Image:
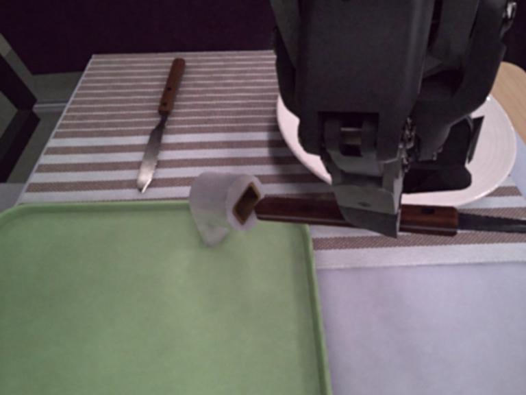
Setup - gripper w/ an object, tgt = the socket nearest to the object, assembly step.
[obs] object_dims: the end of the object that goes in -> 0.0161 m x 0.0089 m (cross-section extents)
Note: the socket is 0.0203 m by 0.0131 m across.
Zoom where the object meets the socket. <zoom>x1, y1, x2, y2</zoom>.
<zoom>200, 120, 330, 250</zoom>
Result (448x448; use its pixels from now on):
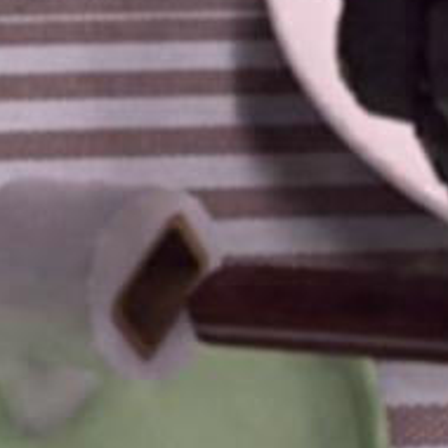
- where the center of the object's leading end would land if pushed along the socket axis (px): (169, 296)
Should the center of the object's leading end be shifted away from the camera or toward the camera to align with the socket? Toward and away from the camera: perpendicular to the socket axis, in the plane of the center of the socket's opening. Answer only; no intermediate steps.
toward
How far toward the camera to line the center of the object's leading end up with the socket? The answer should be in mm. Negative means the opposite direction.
2.4
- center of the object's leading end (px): (201, 302)
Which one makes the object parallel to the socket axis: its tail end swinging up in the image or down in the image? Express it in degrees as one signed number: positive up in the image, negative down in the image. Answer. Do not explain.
-5
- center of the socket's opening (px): (162, 286)
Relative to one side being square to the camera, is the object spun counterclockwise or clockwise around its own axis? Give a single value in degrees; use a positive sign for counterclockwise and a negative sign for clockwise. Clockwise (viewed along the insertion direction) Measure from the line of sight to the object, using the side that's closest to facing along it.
35
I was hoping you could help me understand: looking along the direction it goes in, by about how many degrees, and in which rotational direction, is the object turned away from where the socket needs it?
19° clockwise
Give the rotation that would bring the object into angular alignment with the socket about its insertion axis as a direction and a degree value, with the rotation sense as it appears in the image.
anticlockwise 19 deg
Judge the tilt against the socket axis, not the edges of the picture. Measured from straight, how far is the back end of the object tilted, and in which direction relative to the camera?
4°, away from the camera
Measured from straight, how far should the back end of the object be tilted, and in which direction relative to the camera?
4°, toward the camera
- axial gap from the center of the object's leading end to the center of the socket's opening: 7.5 mm
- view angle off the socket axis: 51 degrees
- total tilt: 6 degrees
